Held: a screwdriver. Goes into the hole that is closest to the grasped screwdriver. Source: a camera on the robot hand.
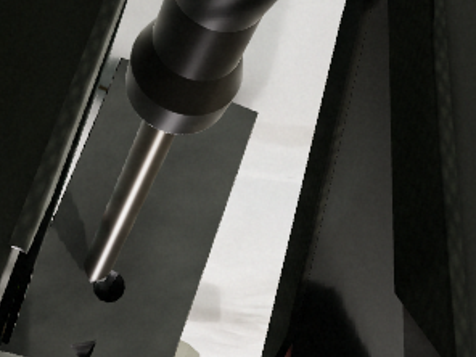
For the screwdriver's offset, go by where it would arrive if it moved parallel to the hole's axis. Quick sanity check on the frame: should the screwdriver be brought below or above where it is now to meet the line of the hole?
Below

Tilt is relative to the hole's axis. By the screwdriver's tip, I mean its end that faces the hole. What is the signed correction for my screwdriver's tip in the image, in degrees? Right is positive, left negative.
2°

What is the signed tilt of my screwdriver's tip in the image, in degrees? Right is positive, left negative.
-2°

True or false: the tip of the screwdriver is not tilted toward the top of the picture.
True

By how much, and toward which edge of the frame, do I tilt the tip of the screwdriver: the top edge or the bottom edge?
9° toward the top edge

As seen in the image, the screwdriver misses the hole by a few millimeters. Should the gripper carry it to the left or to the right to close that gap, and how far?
To the right, 4 mm

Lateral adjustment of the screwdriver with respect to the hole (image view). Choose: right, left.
Right

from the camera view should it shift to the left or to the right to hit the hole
to the right
